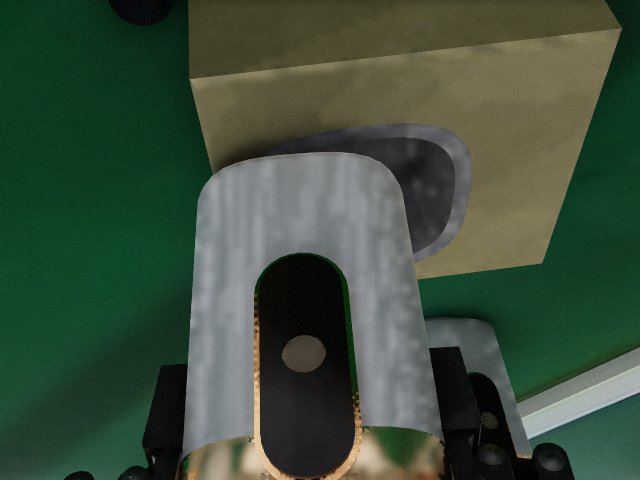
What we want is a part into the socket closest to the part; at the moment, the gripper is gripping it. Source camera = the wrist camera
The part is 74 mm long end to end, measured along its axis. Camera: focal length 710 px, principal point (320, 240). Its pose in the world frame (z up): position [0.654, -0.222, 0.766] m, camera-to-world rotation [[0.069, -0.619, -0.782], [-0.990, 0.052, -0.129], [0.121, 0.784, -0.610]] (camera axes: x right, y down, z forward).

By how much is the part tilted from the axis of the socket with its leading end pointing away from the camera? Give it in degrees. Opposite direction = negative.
0
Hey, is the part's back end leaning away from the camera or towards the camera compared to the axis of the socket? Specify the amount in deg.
0°
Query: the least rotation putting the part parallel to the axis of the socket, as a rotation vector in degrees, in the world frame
[4, 1, 0]
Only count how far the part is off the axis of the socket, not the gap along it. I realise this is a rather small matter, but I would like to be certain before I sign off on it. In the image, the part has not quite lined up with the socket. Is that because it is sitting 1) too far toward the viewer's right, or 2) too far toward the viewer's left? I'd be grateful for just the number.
2
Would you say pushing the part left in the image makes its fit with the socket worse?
Yes
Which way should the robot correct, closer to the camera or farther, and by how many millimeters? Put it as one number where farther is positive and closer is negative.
+7 mm
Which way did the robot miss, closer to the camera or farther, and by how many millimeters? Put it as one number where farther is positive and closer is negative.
-7 mm
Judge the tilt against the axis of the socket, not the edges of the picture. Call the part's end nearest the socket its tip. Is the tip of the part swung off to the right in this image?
Yes.
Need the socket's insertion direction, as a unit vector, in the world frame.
[0.00, 0.00, -1.00]
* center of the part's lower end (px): (302, 219)
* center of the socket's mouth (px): (359, 209)
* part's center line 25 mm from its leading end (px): (307, 305)
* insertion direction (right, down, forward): [-0.12, -0.78, 0.61]
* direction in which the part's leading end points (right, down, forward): [-0.06, -0.79, 0.61]
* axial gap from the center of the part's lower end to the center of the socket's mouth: 0.006 m
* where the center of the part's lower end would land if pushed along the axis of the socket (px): (299, 200)
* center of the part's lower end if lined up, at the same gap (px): (362, 227)
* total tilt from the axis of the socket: 4°
